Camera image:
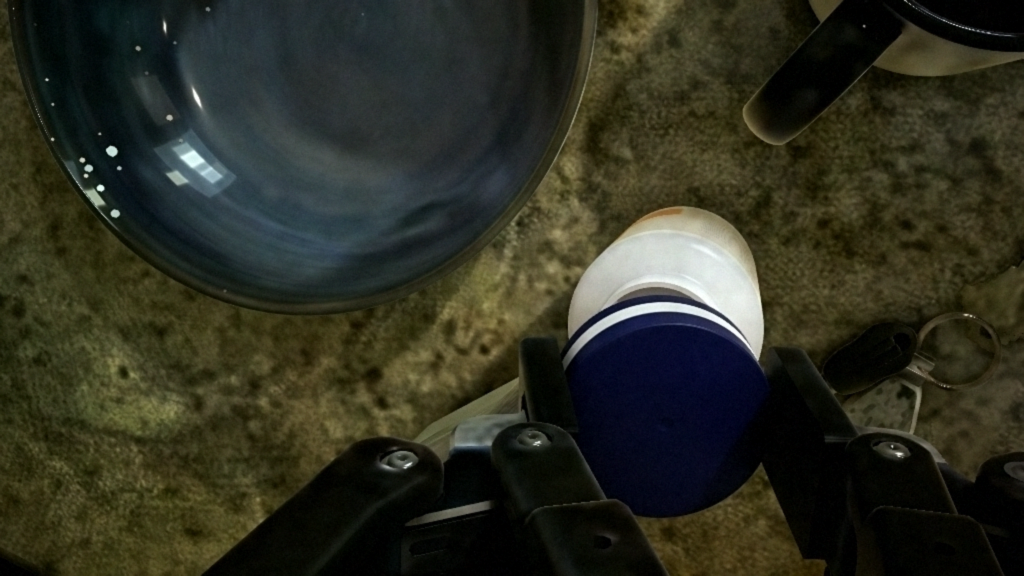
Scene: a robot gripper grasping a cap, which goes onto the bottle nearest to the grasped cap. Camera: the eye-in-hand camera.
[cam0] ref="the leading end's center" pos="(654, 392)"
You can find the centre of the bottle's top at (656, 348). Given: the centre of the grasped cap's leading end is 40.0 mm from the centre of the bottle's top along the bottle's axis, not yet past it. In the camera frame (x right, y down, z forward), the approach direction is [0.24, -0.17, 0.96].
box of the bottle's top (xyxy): [589, 281, 726, 413]
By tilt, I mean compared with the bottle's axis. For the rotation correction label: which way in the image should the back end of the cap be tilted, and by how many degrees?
Left, 13°
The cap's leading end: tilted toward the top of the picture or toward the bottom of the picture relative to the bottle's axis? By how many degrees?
9° up
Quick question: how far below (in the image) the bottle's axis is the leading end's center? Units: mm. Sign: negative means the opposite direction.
-1.0
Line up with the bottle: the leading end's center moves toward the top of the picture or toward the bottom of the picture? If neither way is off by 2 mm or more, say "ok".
ok
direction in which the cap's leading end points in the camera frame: [0.00, -0.32, 0.95]
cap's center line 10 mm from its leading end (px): (662, 416)
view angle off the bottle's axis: 14°
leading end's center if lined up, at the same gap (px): (639, 396)
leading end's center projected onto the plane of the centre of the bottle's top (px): (668, 344)
